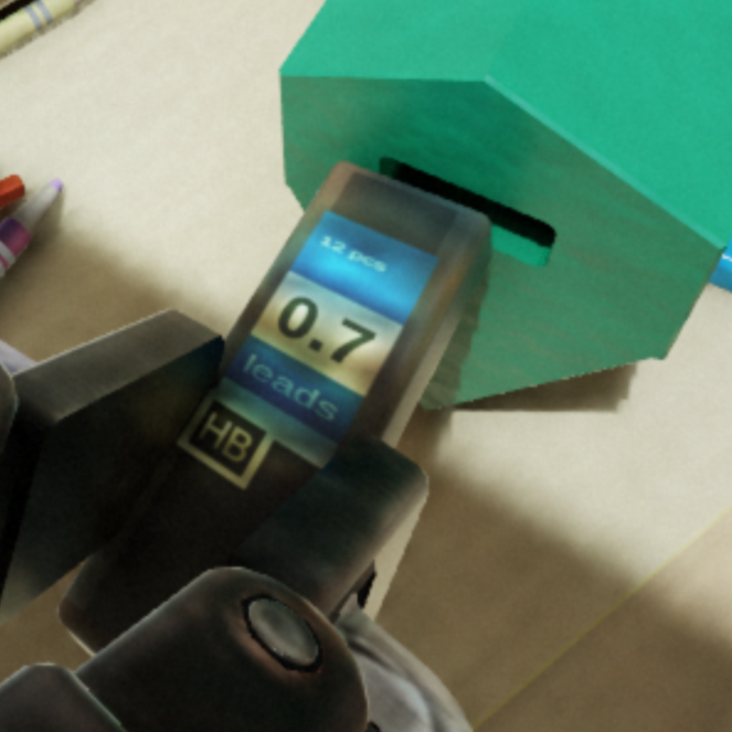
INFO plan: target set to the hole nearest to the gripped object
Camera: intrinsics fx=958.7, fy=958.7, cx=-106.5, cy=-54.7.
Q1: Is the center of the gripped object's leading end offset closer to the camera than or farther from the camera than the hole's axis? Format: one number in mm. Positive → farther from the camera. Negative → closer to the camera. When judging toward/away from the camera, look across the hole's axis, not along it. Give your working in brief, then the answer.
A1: Leading end at (414, 202), hole at (460, 210)
Gap along the axis ≈ 0.8 mm
Pushed straight in, it lands at (416, 197)
Its miss has a component of 8.5 px farther from the camera
Scale that way ≈ 4.06 px/mm
Offset = 8.5 / 4.06 = 2.1 mm
Final answer: 2.1
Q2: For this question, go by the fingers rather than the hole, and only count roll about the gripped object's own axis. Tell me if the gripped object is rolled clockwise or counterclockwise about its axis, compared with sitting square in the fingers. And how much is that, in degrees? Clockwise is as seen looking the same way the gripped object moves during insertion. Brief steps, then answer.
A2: Across its leading end, its midline runs from (341, 173) to (496, 234)
Square in the fingers, that would run from (340, 169) to (495, 238)
So it's rolled about 6° counterclockwise
Final answer: 6 deg counterclockwise
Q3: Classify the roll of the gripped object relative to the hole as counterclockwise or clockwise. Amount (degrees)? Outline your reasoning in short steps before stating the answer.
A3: Across its leading end, its midline runs from (341, 173) to (496, 234)
Matched to the hole, that would run from (340, 168) to (495, 239)
So it's rolled about 7° counterclockwise
Final answer: 7 deg counterclockwise
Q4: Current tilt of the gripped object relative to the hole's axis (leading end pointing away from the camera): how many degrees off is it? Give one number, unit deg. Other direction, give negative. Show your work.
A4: If it were straight, the gripped object would be seen about 60° from end-on
It's seen about 60° from end-on
Its tail end leans 60 - 60 = 0°
Final answer: 0
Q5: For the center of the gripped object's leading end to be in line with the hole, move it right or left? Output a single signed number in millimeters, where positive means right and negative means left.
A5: 4.8
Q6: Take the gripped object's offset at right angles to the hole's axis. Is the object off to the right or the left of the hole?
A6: It's off to the left.
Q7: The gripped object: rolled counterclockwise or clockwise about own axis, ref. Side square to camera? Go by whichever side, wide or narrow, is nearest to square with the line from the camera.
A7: Counterclockwise
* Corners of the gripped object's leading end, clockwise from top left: (337, 152), (495, 212), (496, 255), (344, 193)
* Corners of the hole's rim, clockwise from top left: (379, 152), (558, 227), (545, 271), (376, 195)
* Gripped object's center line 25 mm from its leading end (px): (322, 362)
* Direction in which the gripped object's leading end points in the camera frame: [0.65, -0.65, 0.40]
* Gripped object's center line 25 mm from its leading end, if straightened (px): (325, 363)
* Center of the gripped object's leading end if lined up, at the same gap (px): (457, 215)
